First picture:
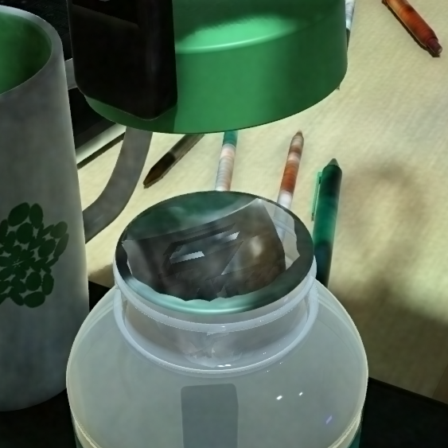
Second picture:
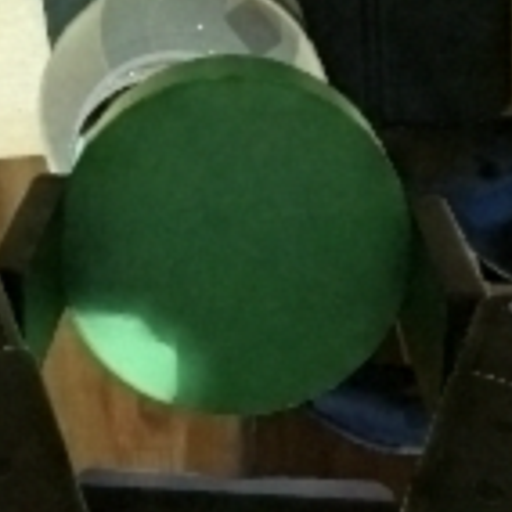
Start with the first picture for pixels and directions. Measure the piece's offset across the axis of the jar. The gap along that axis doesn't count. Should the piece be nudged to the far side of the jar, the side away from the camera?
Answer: No
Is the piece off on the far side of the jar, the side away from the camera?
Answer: Yes
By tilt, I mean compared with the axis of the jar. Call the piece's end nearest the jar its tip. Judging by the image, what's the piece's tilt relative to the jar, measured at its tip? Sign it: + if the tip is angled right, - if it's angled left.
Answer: 4°
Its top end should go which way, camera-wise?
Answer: Toward the camera.
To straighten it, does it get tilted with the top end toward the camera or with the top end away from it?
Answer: Top toward
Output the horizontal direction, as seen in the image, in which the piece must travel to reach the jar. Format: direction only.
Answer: left
